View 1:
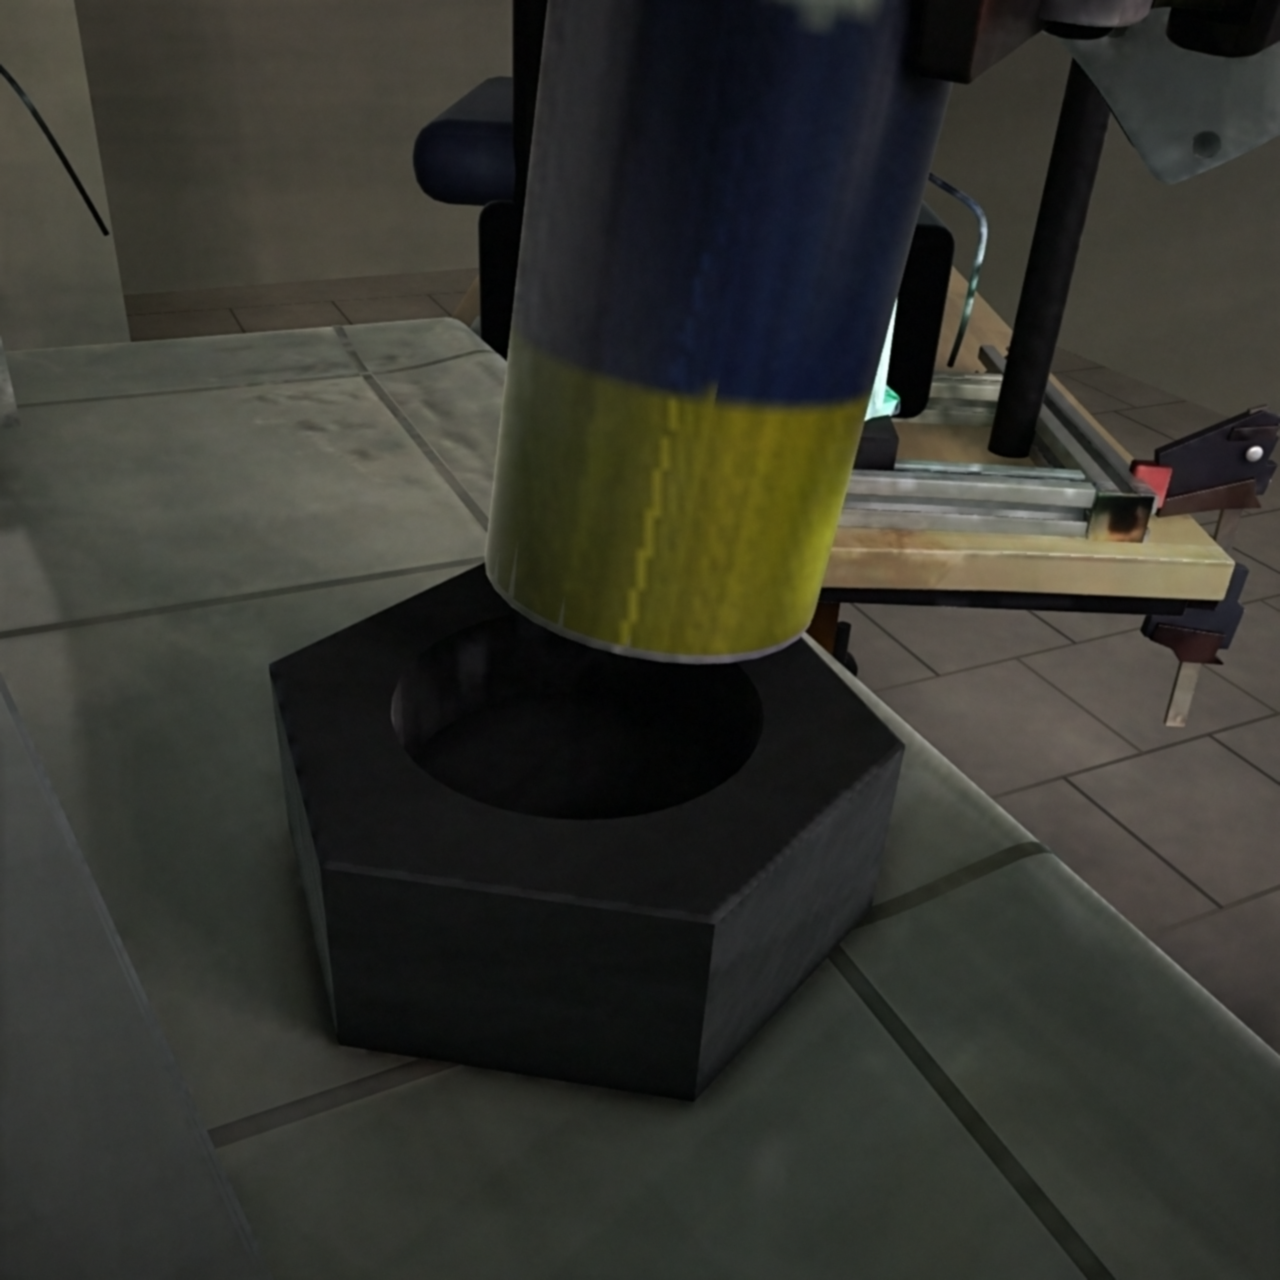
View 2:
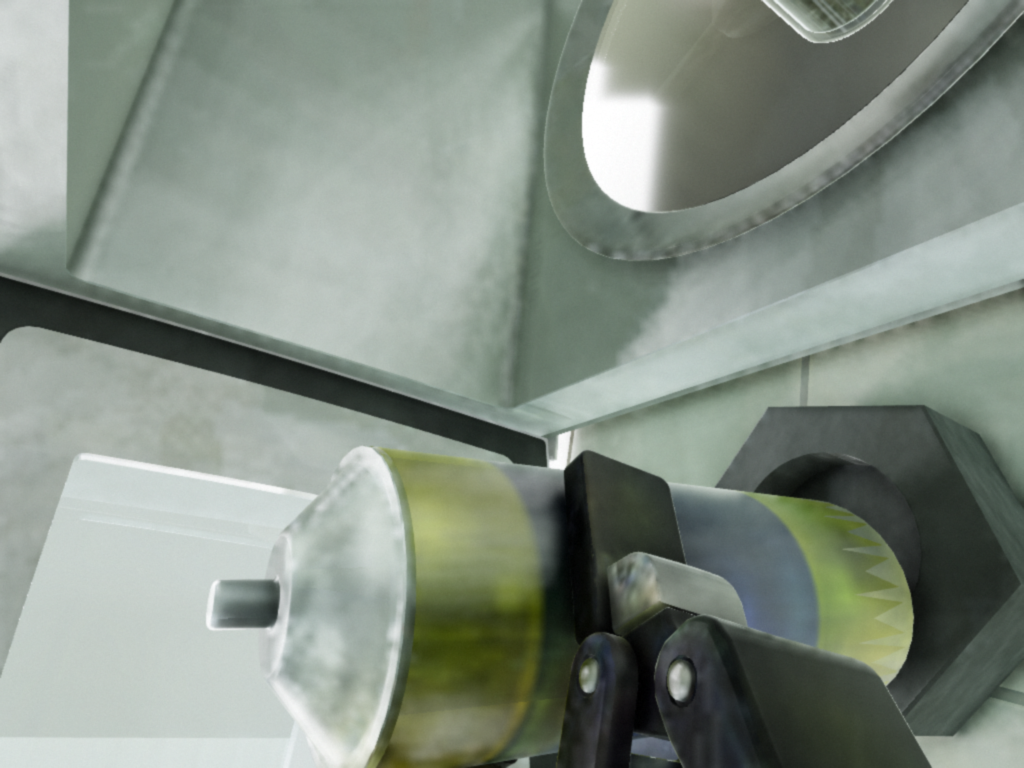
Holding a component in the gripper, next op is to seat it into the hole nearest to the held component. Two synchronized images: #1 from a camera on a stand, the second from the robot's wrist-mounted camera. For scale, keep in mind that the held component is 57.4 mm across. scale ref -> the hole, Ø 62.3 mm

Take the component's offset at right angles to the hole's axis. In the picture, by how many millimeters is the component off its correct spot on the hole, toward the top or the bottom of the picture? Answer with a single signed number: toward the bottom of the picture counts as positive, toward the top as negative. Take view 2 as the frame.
+15.9 mm
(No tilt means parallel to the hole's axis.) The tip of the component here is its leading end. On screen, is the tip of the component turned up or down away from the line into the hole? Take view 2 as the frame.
up
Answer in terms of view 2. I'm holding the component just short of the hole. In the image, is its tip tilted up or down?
Up
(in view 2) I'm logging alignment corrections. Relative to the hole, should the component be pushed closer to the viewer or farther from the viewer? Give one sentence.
It should be pushed farther from the viewer.
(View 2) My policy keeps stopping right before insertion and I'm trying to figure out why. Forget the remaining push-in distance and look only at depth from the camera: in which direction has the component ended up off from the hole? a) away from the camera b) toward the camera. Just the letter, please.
b
